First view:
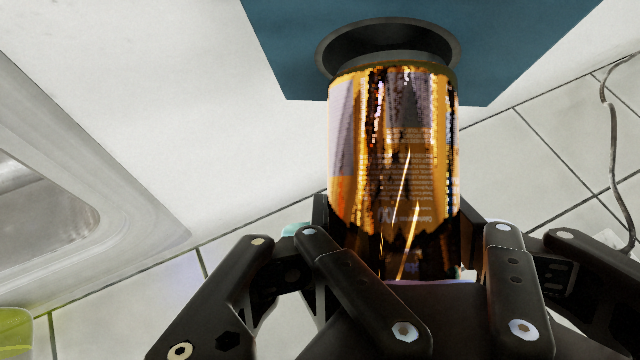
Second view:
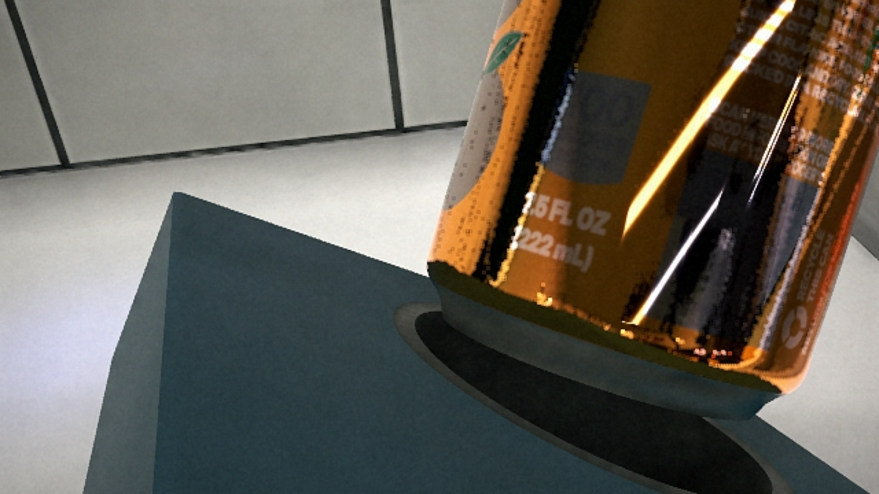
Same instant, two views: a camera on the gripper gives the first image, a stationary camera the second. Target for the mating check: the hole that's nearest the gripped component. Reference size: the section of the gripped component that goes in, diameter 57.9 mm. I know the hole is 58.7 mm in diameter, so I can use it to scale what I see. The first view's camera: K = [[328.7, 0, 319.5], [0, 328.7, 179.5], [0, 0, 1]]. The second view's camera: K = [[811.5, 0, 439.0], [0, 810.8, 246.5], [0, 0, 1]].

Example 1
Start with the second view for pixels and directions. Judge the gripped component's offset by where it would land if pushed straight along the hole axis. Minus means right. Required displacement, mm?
-1.4 mm
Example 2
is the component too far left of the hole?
yes
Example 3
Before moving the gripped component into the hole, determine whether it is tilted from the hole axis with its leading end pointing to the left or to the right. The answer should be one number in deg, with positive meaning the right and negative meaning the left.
7
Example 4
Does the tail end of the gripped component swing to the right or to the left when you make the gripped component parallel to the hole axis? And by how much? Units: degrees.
Right, 7°
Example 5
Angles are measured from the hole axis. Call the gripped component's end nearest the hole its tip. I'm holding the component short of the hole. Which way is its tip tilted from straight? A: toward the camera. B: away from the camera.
A
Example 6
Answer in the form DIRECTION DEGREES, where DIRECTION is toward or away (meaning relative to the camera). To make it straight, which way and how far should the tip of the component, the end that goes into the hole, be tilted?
away 4
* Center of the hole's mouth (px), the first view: (384, 62)
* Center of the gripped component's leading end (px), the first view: (389, 71)
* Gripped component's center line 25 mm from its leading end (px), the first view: (390, 125)
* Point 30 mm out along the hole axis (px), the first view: (381, 124)
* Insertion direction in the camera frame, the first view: [0.07, -0.99, 0.15]
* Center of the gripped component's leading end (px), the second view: (591, 363)
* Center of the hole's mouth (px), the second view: (587, 392)
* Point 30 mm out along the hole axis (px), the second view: (668, 217)
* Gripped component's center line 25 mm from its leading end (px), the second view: (639, 208)
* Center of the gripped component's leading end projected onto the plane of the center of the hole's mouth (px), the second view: (578, 391)
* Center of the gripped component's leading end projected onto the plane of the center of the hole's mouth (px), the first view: (389, 61)
